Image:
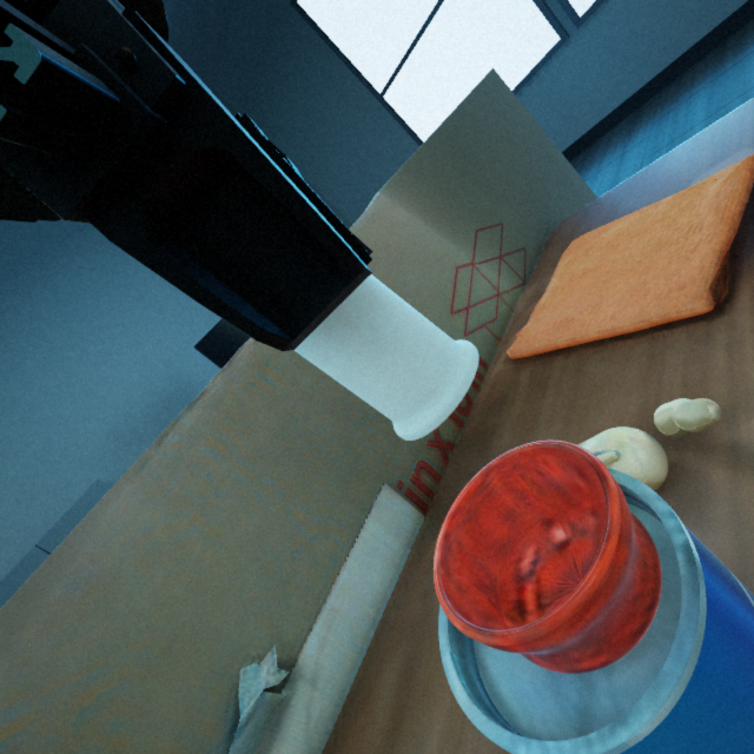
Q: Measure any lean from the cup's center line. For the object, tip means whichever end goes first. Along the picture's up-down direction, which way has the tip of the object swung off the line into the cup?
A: Upward

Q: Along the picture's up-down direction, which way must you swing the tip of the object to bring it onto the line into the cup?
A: Downward

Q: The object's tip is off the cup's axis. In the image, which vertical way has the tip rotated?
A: Up

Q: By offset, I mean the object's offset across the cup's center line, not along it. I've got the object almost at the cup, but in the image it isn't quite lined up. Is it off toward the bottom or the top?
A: top

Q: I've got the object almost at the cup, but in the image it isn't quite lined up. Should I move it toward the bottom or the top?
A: bottom

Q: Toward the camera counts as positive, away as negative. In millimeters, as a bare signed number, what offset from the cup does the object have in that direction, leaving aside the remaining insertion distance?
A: -19.6

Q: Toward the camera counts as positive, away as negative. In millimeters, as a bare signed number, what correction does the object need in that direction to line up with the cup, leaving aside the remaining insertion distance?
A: 19.6

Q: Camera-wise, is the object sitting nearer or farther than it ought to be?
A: farther
